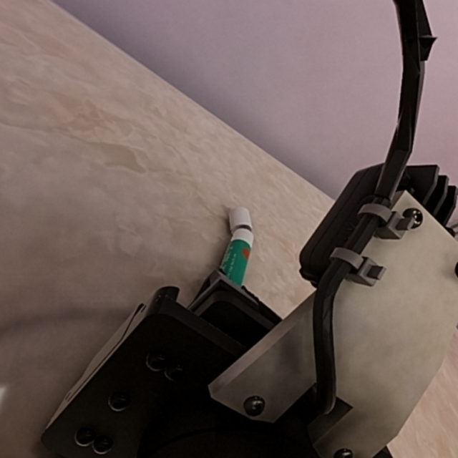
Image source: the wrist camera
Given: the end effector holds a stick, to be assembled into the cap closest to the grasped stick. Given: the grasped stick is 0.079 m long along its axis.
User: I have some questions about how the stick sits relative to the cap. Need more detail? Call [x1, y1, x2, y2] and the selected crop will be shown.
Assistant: [180, 220, 290, 330]
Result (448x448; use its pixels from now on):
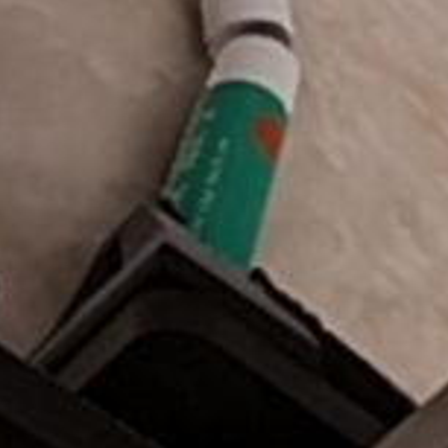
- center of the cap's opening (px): [250, 46]
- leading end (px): [258, 67]
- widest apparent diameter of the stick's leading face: 82 px
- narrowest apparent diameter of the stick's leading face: 63 px
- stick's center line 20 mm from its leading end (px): [239, 128]
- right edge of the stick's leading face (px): [299, 69]
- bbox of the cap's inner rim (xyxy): [209, 19, 291, 71]
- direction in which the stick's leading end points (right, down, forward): [0.24, -0.59, 0.77]
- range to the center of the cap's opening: 22.5 cm
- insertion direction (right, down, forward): [-0.08, -0.77, 0.64]
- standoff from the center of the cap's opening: 7 mm
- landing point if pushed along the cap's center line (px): [254, 41]
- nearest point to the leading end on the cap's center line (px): [254, 72]
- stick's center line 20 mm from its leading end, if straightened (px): [270, 144]

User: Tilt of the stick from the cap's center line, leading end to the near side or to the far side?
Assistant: far side

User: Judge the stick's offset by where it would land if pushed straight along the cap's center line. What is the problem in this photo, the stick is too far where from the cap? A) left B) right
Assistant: B

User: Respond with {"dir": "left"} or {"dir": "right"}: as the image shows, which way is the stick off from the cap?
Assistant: {"dir": "right"}

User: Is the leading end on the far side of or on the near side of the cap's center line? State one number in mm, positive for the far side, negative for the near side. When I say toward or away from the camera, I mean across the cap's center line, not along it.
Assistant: -1

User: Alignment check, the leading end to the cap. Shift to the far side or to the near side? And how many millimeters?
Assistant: 1 mm to the far side

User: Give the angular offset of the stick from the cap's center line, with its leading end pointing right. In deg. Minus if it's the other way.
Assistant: 16
